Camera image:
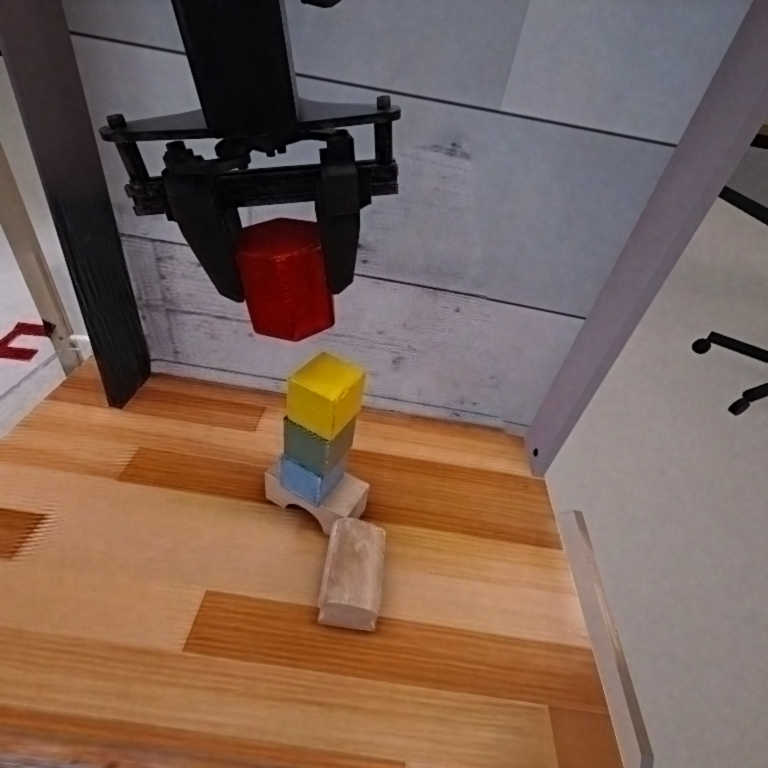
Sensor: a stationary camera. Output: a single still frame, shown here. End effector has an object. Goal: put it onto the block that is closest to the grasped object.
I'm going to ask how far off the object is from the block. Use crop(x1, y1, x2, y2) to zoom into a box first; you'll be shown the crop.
crop(170, 180, 440, 450)
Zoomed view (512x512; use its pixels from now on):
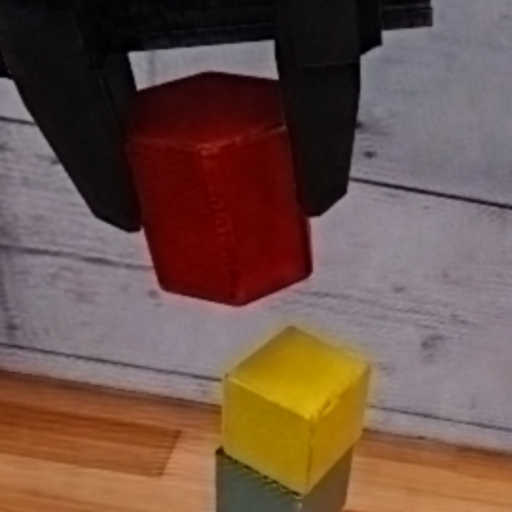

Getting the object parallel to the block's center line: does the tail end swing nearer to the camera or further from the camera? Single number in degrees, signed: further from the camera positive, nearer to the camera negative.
1

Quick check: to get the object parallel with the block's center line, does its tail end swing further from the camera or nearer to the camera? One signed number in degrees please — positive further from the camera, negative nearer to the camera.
1

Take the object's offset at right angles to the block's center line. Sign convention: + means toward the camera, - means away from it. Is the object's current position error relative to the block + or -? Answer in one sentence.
The error is -.

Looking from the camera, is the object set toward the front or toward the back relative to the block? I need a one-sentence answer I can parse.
It is set toward the back.

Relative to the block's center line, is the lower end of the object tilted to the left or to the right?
right

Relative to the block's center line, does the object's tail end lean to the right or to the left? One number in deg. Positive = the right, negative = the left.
-10
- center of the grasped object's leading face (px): (238, 260)
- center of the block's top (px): (300, 367)
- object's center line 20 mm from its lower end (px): (224, 189)
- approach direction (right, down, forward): [-0.15, 0.75, 0.64]
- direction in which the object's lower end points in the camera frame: [0.03, 0.74, 0.68]
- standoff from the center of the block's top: 23.8 mm
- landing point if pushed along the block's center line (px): (236, 334)
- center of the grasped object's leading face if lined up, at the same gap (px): (306, 293)
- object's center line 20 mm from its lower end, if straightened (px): (239, 188)
